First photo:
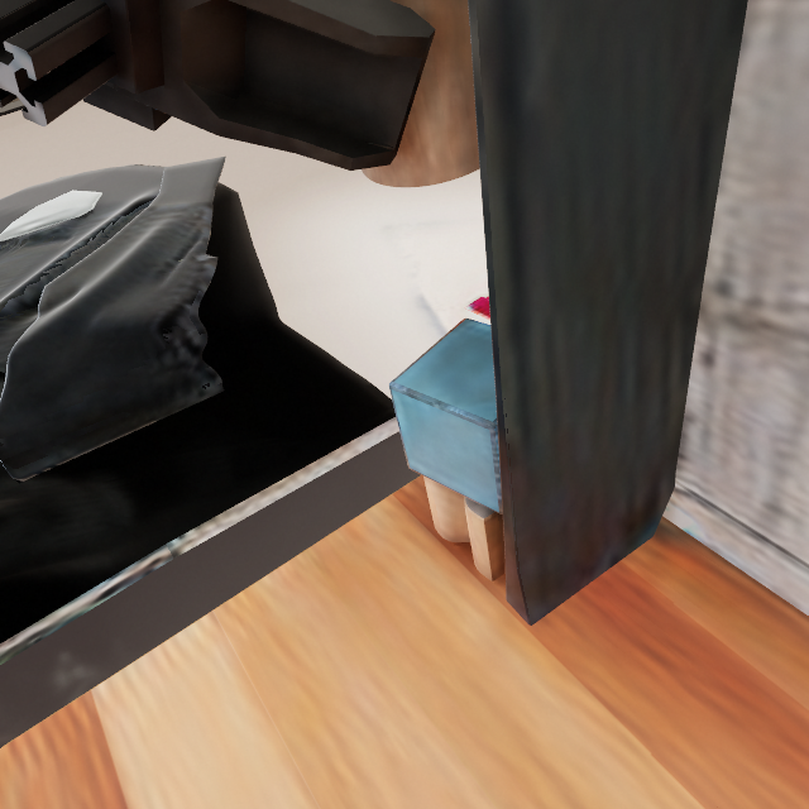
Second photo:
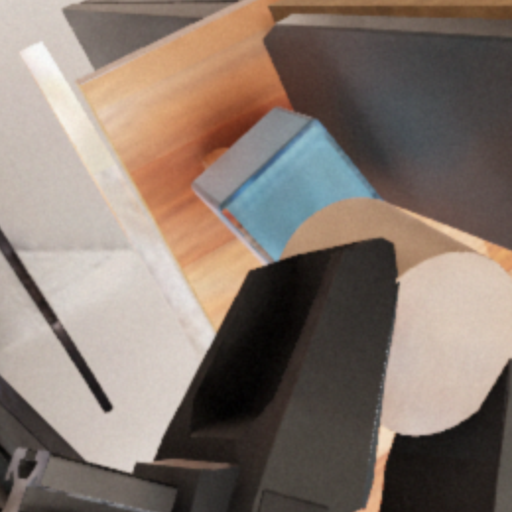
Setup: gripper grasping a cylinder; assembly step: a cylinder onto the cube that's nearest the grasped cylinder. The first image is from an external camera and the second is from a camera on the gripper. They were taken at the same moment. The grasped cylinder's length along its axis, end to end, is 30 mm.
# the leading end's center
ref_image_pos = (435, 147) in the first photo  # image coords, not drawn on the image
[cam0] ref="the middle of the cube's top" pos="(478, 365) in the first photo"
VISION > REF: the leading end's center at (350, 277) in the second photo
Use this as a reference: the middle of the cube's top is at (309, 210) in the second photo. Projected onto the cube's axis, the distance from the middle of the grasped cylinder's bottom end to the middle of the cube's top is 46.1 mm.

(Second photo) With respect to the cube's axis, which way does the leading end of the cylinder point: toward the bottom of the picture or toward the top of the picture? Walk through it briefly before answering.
Leading end at (350, 277)
20 mm back along its center line: (409, 321)
If it were straight, that would be at (400, 313)
The difference has a component of 9.1 px toward the bottom of the picture
At about 6.06 px/mm, that's 9.1 / 6.06 = 1.5 mm
Its tail end leans asin(1.5 / 20) = 4° that way, so its leading end points toward the top of the picture
Answer: up
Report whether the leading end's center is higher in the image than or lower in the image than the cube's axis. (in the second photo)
lower
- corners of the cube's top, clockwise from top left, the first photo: (384, 383), (463, 314), (572, 347), (495, 428)
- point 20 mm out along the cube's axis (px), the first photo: (468, 288)
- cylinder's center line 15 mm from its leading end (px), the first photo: (418, 65)
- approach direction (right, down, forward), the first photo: [0.17, 0.75, 0.64]
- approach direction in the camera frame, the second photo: [-0.42, -0.23, 0.88]
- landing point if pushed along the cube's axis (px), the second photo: (269, 219)
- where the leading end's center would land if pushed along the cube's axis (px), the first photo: (462, 343)
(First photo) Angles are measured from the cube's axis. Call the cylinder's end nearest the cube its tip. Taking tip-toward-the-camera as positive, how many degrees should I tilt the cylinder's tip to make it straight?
5 degrees
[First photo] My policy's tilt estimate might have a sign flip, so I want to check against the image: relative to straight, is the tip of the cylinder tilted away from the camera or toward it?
The tip is tilted away from the camera.
